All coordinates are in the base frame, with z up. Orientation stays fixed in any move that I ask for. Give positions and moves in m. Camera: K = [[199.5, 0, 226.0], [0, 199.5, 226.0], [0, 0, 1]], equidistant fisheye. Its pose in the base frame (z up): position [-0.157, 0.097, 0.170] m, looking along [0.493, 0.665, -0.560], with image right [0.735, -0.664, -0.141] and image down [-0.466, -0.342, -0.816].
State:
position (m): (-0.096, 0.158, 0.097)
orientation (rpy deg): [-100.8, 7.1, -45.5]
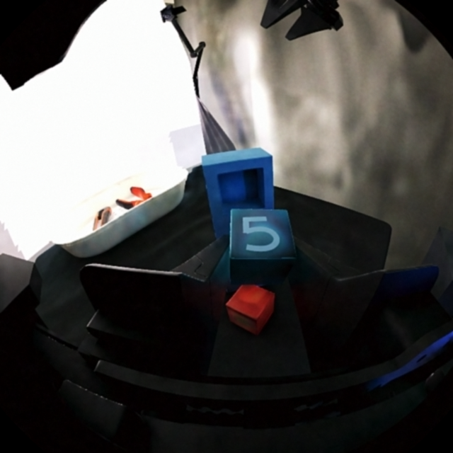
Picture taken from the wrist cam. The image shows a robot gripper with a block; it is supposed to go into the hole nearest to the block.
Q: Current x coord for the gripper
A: -0.096 m

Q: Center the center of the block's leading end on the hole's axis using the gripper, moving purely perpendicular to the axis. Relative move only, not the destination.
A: (0.000, 0.000, 0.007)
